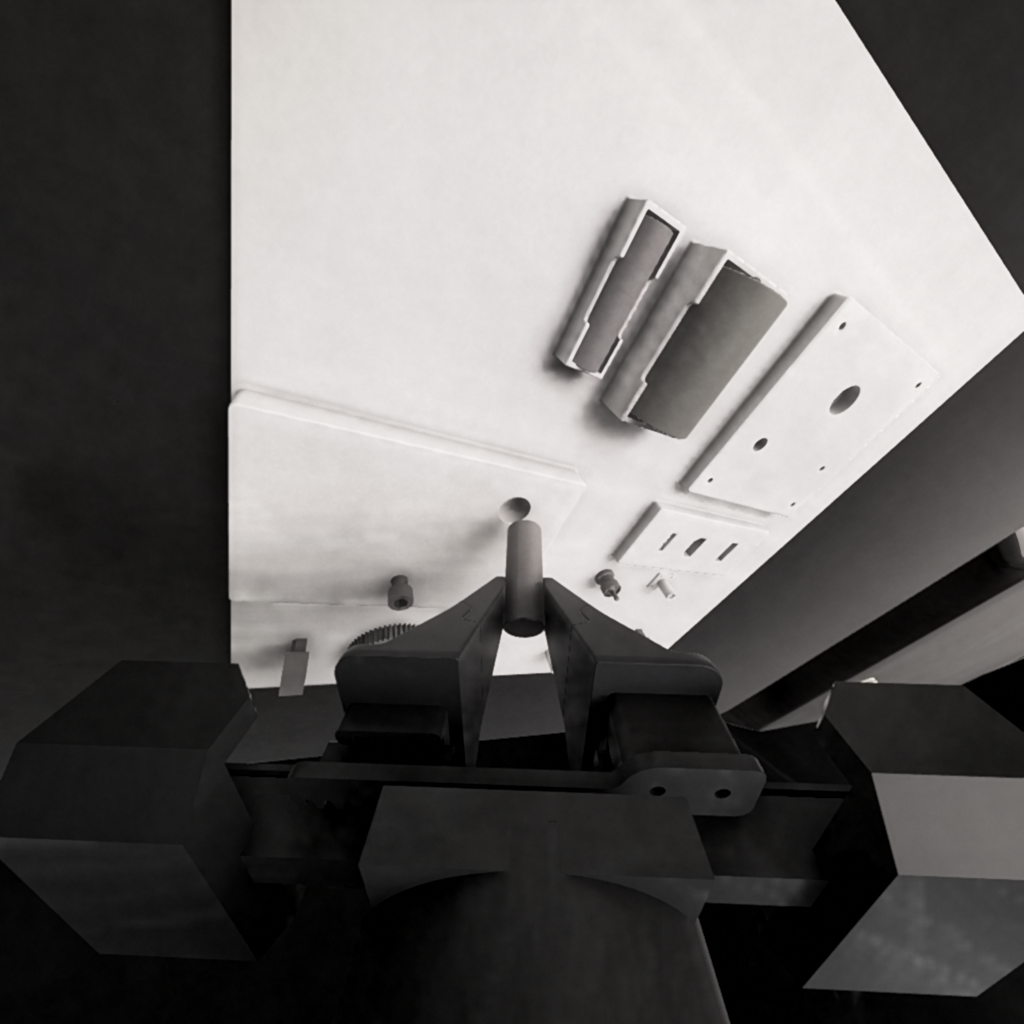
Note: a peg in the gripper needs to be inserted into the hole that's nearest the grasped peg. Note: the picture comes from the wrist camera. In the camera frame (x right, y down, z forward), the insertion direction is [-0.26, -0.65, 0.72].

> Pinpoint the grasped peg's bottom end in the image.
(524, 530)
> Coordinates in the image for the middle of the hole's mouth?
(514, 510)
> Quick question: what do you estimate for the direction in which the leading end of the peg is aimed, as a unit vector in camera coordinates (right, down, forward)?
[0.03, -0.72, 0.69]
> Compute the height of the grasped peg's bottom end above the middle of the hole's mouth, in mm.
17.3 mm
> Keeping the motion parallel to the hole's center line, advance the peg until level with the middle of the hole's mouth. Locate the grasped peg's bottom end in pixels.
(514, 506)
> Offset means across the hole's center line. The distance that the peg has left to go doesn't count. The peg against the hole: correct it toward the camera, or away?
away
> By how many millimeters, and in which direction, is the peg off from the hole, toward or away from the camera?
2.3 mm toward the camera
